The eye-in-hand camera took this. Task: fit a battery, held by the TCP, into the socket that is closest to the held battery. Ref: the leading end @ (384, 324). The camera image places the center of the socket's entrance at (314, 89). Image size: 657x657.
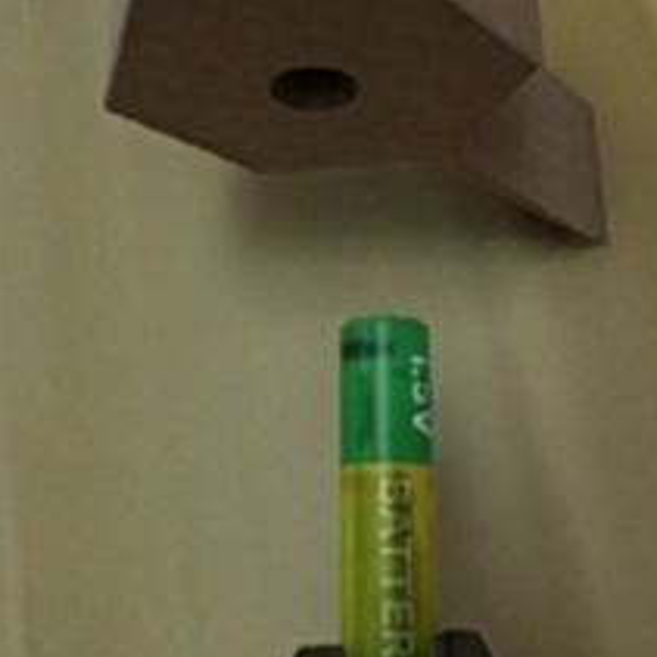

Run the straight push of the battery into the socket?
Not yet. Move the battery 8 mm left and 2 mm toward the camera. Then slide it straight in.
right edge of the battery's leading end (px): (429, 324)
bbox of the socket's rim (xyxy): [268, 66, 360, 111]
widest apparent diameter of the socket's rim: 91 px
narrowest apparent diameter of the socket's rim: 44 px
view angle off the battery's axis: 76°
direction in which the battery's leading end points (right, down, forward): [0.00, -0.94, 0.34]
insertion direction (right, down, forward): [-0.01, -0.94, 0.35]
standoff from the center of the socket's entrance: 30 mm
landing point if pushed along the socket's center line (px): (378, 95)
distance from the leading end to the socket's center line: 8 mm
